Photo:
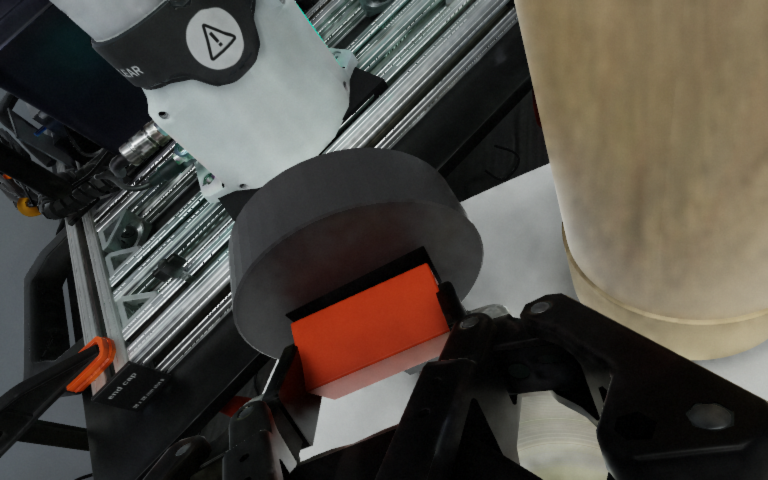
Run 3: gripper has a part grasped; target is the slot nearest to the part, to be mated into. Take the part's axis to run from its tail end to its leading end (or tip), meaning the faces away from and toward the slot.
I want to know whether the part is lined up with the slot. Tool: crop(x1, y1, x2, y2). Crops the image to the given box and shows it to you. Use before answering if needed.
crop(240, 150, 570, 480)
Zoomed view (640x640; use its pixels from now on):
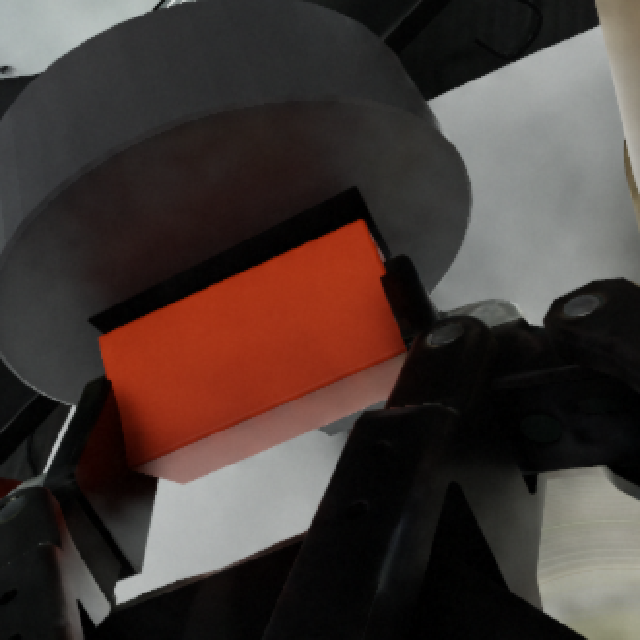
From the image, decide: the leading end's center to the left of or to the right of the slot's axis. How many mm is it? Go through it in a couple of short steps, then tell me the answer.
Leading end at (248, 297), slot at (246, 286)
Gap along the axis ≈ 4.4 mm
Pushed straight in, it lands at (243, 281)
Its miss has a component of 1.7 px to the left
Scale that way ≈ 4.62 px/mm
Offset = 1.7 / 4.62 = 0.4 mm
Final answer: Left, 0.4 mm
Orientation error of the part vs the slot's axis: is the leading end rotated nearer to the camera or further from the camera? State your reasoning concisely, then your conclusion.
Leading end at (248, 297)
20 mm back along its center line: (277, 385)
If it were straight, that would be at (276, 378)
The difference has a component of 7.9 px further from the camera
At about 2.37 px/mm, that's 7.9 / 2.37 = 3.3 mm
Its tail end leans asin(3.3 / 20) = 9° that way, so its leading end points nearer to the camera
Final answer: Nearer
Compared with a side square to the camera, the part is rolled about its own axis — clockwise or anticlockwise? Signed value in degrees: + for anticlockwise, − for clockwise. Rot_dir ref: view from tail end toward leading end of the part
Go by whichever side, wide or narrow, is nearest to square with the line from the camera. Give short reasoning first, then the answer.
Across its leading end, its midline runs from (126, 352) to (375, 241)
Square to the camera, that would run from (115, 343) to (378, 253)
So it's rolled about 13° anticlockwise
Final answer: 13
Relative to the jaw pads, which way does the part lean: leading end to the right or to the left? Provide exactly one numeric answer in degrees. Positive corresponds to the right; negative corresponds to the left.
-1
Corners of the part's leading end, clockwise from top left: (95, 335), (362, 216), (387, 262), (152, 366)
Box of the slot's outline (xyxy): [85, 184, 392, 373]
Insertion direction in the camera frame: [-0.30, -0.70, 0.65]
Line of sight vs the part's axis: 66°
